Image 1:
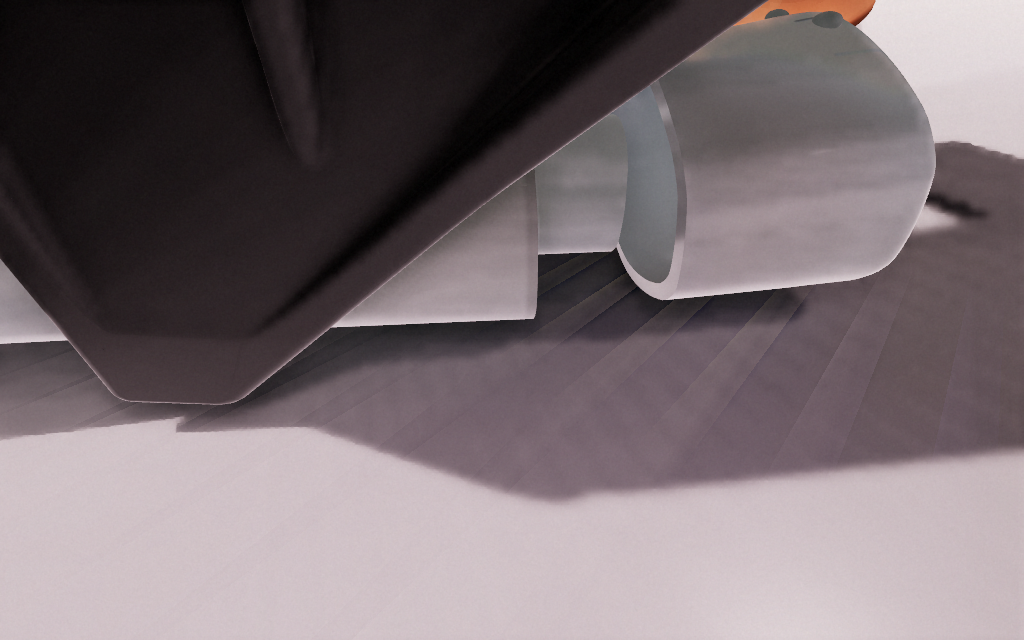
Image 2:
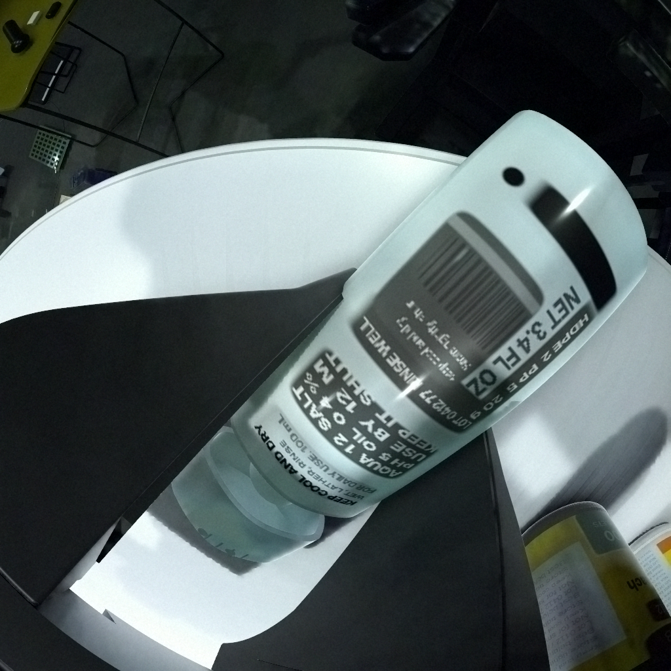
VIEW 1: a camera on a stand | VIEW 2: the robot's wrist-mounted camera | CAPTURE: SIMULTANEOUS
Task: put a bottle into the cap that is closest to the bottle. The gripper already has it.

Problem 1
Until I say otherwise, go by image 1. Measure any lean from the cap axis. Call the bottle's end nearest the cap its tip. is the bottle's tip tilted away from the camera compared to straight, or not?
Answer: yes

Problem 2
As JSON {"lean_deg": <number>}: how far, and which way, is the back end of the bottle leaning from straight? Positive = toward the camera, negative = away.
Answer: {"lean_deg": 4}

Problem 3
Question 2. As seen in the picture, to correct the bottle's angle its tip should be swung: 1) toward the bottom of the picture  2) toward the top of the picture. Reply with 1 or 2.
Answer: 2

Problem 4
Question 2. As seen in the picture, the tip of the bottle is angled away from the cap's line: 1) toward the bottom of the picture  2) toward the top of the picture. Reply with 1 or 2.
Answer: 1

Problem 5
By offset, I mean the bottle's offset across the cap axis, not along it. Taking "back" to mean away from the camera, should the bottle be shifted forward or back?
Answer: forward

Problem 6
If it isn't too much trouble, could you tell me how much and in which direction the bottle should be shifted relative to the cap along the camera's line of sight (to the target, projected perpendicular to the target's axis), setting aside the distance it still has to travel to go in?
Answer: 1.3 mm toward the camera

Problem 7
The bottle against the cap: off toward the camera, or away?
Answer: away

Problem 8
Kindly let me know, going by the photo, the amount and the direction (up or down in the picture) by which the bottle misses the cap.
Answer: Down, 2.1 mm

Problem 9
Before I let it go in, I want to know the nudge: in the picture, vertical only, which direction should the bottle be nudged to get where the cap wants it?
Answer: Up
